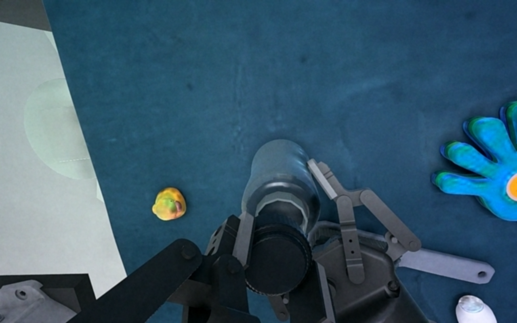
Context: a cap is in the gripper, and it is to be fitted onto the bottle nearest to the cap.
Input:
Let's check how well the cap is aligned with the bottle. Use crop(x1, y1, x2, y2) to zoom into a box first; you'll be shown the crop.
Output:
crop(200, 170, 330, 300)
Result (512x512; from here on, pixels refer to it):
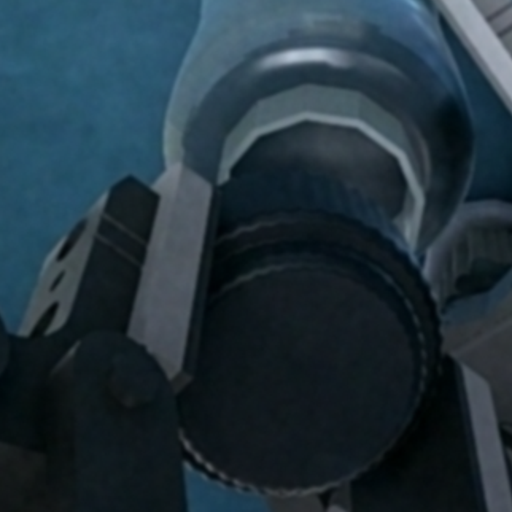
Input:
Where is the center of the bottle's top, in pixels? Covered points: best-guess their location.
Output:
(316, 208)
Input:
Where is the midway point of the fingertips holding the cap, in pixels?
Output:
(288, 336)
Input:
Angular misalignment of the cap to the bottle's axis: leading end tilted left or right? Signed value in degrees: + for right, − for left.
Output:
-9
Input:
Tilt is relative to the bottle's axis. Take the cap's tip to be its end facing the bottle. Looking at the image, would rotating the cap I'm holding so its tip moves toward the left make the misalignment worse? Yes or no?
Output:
Yes
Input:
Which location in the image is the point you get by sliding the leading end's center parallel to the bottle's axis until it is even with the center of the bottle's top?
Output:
(284, 205)
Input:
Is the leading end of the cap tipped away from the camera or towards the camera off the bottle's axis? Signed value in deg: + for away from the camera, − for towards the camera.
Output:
+6
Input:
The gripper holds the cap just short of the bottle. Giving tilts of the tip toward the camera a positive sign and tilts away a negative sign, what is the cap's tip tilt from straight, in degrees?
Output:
-6°
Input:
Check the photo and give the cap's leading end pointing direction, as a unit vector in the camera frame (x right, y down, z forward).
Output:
[-0.08, -0.18, 0.98]
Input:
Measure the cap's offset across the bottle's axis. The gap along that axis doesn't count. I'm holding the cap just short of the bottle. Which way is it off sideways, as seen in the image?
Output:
Left.
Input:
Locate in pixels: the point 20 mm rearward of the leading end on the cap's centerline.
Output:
(295, 379)
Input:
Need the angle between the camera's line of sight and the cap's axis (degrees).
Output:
29 degrees
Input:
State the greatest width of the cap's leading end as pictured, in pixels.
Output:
287 px
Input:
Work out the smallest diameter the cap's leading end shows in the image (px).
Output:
262 px
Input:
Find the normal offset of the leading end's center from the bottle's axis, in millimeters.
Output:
5.5 mm
